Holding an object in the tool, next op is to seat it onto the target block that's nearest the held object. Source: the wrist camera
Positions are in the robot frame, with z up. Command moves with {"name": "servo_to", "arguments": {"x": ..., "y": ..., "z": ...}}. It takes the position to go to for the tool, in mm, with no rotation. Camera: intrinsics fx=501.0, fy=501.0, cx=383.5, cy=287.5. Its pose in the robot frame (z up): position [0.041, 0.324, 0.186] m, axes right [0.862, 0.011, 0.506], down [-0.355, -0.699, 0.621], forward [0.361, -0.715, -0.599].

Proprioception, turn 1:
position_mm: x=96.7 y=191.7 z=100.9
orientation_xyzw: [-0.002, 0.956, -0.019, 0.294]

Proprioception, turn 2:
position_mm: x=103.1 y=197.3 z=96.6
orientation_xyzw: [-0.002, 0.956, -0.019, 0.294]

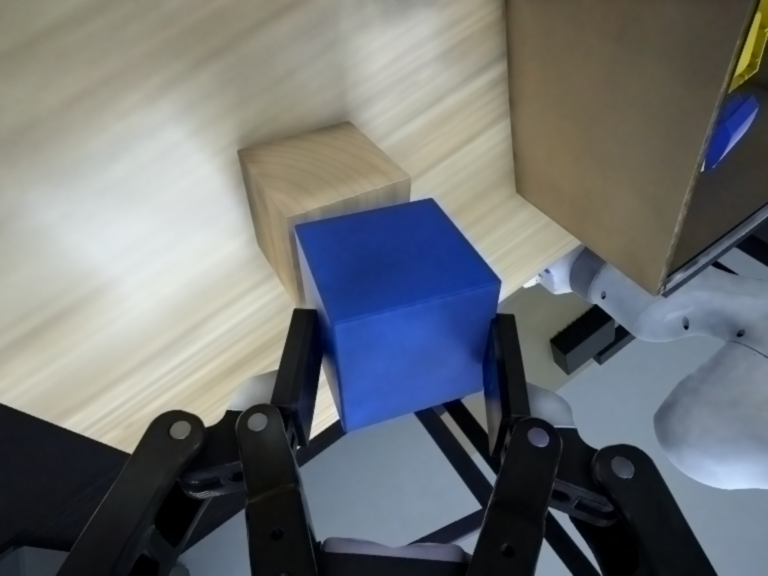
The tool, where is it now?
x=103.1 y=197.3 z=96.6
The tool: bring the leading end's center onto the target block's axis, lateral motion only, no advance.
{"name": "servo_to", "arguments": {"x": 103.0, "y": 197.7, "z": 96.6}}
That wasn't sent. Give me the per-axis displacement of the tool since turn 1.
x=6.4 y=5.6 z=-4.3
